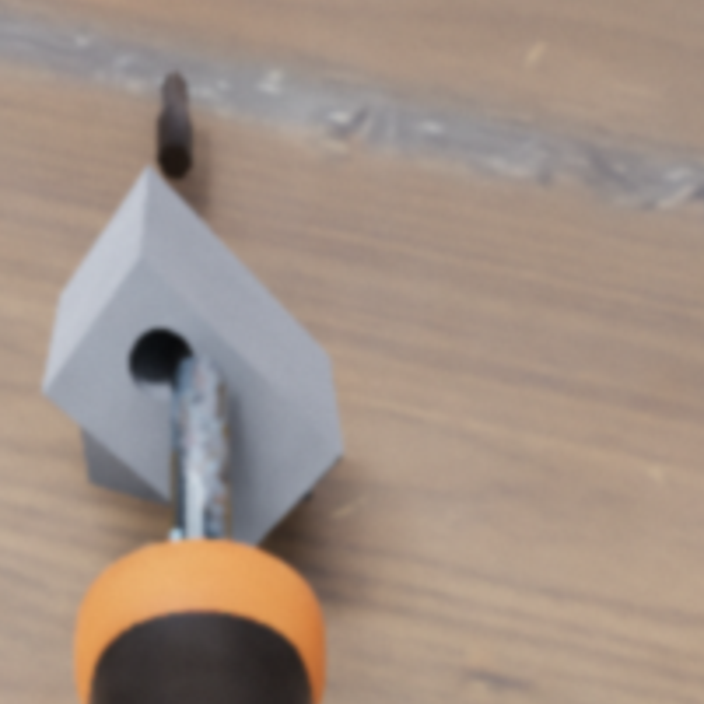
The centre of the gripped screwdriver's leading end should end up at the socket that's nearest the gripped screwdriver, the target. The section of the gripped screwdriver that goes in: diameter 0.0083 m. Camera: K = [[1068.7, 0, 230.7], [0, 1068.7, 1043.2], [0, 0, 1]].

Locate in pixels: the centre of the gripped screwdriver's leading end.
(199, 382)
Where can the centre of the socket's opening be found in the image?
(161, 365)
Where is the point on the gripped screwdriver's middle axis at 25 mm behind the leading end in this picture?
(200, 502)
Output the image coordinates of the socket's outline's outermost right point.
(194, 367)
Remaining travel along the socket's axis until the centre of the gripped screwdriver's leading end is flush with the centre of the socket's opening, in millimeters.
1.8 mm
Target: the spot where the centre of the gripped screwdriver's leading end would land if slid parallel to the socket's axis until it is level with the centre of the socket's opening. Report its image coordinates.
(199, 377)
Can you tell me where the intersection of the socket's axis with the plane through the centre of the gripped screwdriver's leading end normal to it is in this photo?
(161, 370)
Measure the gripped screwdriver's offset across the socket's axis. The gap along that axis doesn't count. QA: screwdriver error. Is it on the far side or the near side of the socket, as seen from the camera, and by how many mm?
Far side, 1.3 mm
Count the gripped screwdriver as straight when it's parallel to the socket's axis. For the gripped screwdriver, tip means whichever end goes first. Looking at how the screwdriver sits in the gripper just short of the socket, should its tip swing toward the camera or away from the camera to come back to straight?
Its tip should swing 12° away from the camera.
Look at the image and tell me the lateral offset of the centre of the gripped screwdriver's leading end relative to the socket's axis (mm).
5.7
